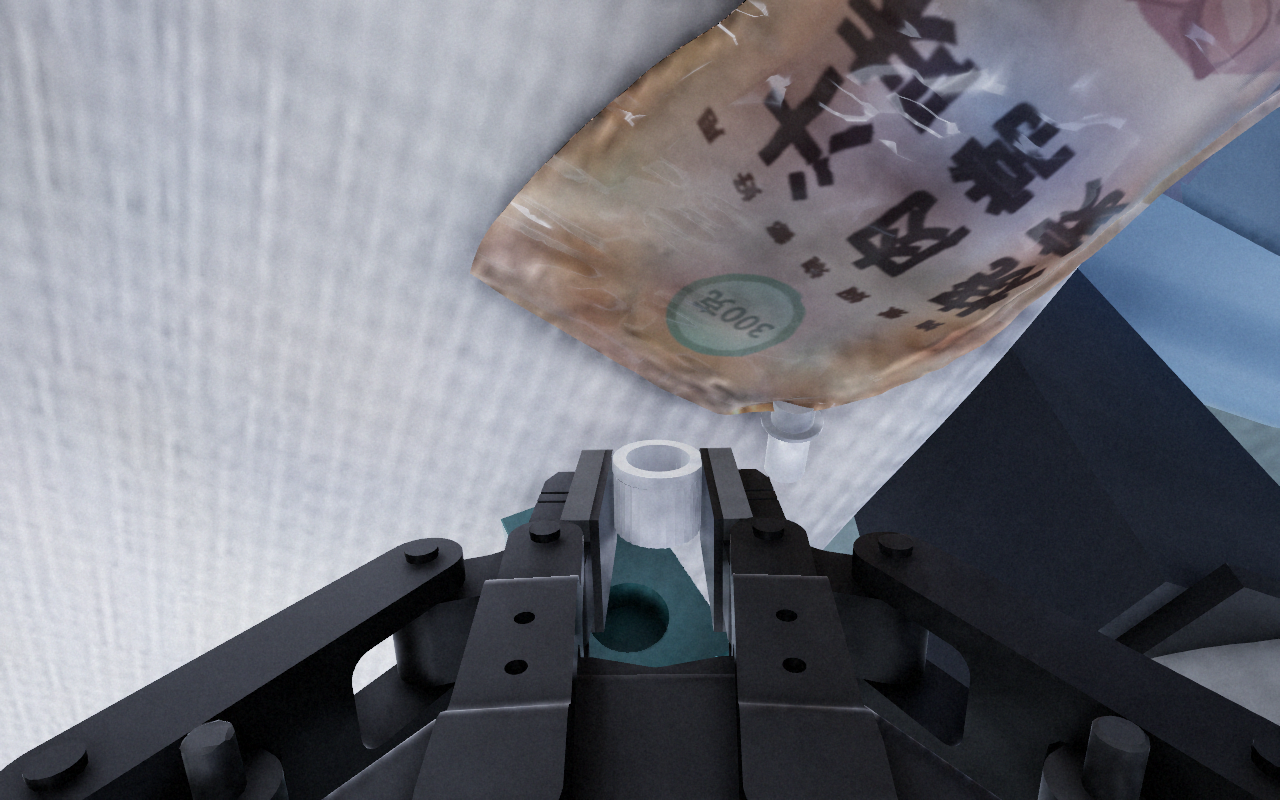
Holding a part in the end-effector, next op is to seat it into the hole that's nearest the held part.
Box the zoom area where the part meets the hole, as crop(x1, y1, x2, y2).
crop(480, 390, 780, 690)
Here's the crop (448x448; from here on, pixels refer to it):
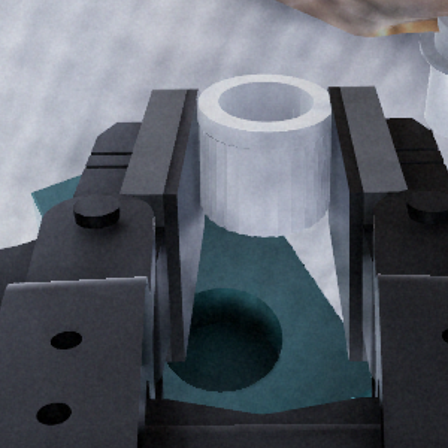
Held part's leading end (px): (264, 204)
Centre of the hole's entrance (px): (222, 337)
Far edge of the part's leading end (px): (262, 173)
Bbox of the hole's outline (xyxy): [161, 288, 282, 391]
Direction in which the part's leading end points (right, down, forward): [0.00, 0.94, 0.35]
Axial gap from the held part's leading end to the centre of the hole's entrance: 33.3 mm
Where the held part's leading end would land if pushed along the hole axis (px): (264, 339)
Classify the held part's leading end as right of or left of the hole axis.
Right
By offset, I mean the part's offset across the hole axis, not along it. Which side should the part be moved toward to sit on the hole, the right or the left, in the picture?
left
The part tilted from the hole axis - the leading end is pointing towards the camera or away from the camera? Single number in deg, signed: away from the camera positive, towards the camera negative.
-18
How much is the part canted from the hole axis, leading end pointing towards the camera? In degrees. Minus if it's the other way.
18
